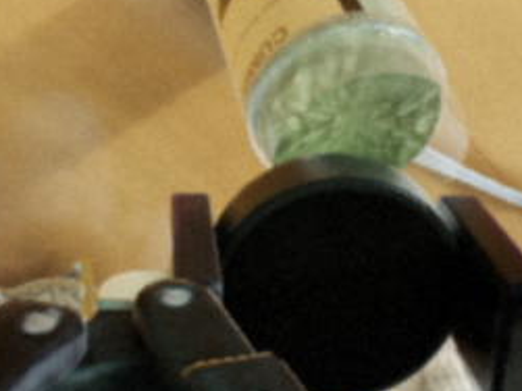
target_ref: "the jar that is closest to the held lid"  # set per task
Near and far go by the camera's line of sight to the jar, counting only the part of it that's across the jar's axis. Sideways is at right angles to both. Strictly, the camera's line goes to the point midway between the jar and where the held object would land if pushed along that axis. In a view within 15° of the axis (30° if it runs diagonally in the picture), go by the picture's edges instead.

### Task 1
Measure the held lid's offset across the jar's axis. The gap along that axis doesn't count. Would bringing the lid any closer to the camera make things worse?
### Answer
No
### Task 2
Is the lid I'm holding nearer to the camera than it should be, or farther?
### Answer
It's farther than it should be.
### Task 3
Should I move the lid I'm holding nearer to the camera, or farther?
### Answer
I should move it nearer.
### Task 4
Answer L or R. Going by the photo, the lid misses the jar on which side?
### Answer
L
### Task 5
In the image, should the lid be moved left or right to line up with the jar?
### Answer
Right
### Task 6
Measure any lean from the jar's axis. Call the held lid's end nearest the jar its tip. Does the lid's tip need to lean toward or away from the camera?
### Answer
It needs to lean toward the camera.
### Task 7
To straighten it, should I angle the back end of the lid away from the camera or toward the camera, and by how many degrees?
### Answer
Away from the camera, 18 degrees
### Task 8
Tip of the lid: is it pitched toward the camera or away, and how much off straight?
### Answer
Away, 18°
